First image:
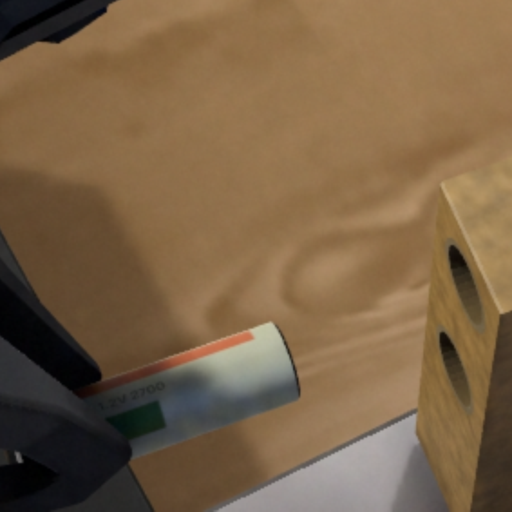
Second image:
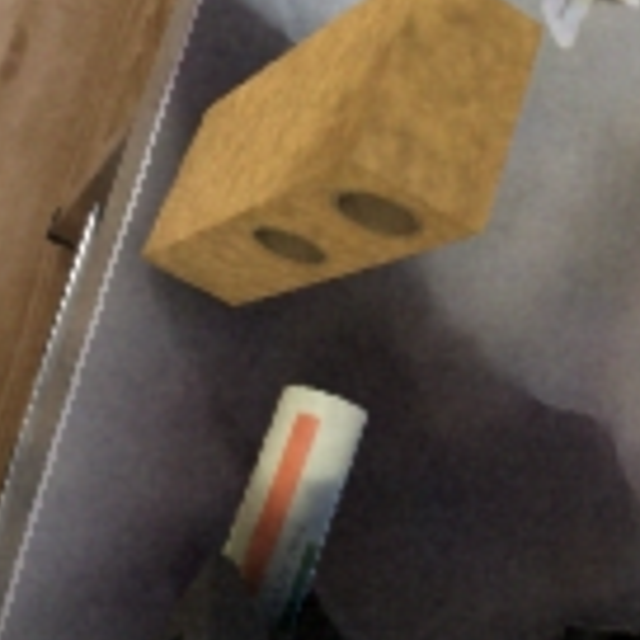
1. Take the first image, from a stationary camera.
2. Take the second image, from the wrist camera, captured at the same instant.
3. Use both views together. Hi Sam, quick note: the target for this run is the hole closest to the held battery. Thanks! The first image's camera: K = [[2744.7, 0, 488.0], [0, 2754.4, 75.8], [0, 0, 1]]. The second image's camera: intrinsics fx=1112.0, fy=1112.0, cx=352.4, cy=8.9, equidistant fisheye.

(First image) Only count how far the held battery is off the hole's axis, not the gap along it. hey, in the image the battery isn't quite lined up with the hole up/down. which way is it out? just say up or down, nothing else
down
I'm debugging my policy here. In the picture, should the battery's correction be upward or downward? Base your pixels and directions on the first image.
Upward
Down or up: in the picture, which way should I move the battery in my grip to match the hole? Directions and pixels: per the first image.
up
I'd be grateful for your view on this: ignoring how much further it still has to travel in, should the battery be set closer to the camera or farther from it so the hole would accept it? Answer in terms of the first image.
farther
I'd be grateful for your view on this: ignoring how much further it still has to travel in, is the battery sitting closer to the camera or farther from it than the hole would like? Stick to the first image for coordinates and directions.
closer
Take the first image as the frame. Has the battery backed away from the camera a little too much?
No
